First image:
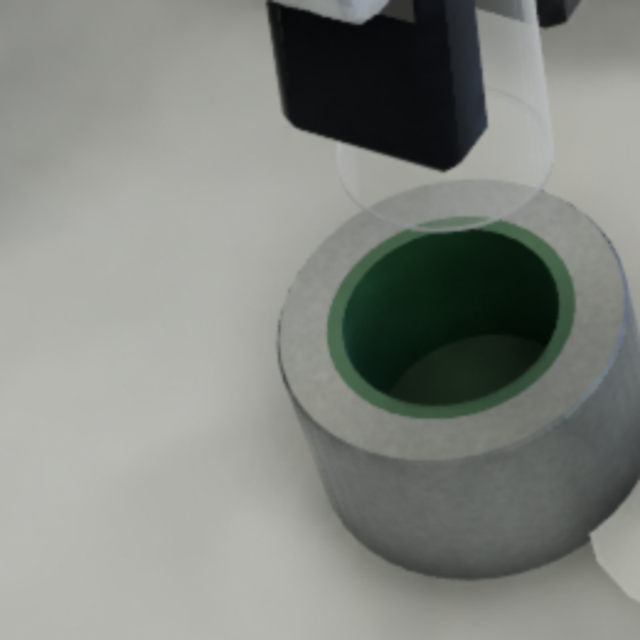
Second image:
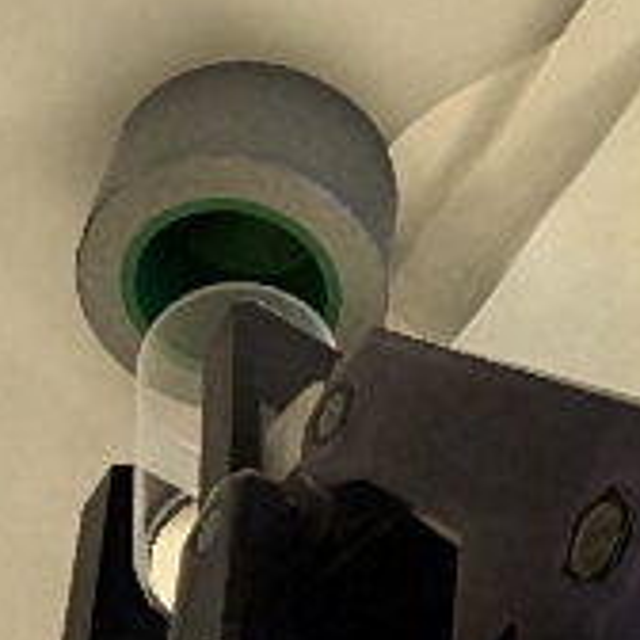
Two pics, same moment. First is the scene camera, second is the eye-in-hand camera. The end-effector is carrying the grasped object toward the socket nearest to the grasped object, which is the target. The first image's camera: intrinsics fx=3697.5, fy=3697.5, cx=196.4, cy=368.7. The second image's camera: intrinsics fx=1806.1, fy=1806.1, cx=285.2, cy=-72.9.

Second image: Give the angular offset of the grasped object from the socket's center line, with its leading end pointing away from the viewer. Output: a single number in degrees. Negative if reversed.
9
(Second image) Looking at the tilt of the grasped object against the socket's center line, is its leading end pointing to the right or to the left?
left
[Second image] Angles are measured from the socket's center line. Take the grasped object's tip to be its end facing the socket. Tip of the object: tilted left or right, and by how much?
Left by 6°
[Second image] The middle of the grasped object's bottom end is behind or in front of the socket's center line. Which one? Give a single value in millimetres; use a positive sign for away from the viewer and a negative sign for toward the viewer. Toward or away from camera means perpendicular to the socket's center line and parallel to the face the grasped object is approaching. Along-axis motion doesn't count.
-5.5
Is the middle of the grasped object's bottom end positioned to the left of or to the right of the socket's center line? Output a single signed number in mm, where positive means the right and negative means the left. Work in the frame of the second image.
3.2
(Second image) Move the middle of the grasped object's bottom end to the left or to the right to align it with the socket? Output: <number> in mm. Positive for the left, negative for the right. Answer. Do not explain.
3.2
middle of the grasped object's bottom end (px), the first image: (446, 158)
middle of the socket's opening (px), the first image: (450, 315)
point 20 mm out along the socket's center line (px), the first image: (416, 208)
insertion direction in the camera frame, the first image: [0.24, 0.59, 0.78]
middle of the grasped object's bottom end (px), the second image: (238, 372)
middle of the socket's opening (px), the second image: (229, 291)
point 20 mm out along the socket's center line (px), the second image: (206, 393)
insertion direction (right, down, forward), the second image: [0.11, -0.43, 0.89]
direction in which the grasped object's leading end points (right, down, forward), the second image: [-0.02, -0.31, 0.95]
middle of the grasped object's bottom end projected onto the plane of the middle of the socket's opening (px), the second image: (261, 263)
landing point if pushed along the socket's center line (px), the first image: (480, 276)
